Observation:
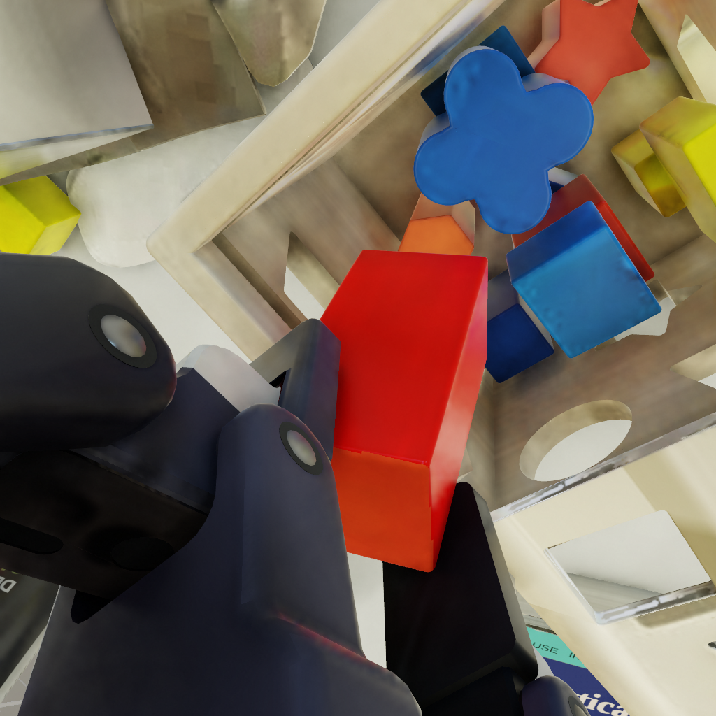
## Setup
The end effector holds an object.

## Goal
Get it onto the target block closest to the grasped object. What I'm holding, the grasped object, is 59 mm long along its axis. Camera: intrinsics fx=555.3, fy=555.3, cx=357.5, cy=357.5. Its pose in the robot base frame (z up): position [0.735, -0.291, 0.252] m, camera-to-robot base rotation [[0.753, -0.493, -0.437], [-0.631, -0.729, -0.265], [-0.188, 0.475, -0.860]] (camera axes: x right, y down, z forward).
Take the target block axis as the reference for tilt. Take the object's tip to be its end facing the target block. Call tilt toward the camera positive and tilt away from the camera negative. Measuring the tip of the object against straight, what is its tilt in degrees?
+12°

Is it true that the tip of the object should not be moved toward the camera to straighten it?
Yes

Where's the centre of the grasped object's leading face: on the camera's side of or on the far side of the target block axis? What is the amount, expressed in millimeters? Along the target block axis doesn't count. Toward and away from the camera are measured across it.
9.0 mm to the camera's side

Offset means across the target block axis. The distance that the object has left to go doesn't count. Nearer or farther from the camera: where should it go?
farther

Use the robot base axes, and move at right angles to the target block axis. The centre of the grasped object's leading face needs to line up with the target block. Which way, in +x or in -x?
-x

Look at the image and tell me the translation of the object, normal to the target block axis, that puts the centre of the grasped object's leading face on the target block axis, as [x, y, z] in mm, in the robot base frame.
[-7.3, -5.2, 0.0]

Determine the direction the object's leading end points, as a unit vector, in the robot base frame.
[0.24, 0.06, -0.97]

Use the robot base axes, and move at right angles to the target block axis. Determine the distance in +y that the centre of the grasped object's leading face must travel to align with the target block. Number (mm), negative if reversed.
-5.2

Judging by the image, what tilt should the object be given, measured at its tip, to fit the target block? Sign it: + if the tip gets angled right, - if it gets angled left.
-7°

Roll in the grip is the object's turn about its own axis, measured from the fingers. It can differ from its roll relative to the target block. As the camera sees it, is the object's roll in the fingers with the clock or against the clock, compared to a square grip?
with the clock

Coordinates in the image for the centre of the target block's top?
(434, 252)

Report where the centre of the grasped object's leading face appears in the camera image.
(426, 304)

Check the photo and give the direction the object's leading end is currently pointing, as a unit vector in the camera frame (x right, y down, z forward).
[0.32, -0.62, 0.72]

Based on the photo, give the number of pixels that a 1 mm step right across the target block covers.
2.9

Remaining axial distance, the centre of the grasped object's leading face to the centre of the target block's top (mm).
67.3 mm

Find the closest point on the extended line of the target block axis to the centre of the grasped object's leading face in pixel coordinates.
(415, 336)

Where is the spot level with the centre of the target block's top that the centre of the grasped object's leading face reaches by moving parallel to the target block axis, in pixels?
(442, 228)
